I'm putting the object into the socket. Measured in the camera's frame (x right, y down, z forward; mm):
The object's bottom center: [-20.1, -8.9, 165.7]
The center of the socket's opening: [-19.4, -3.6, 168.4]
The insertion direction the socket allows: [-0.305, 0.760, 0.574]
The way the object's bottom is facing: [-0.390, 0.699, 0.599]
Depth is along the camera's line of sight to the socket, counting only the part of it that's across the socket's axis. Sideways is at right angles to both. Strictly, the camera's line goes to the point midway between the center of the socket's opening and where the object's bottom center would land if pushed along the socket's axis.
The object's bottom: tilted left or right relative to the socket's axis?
left

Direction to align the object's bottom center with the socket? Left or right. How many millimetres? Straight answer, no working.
right, 2.5 mm

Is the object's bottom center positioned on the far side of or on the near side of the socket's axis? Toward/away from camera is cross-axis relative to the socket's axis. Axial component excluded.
far side

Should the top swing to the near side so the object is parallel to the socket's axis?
no
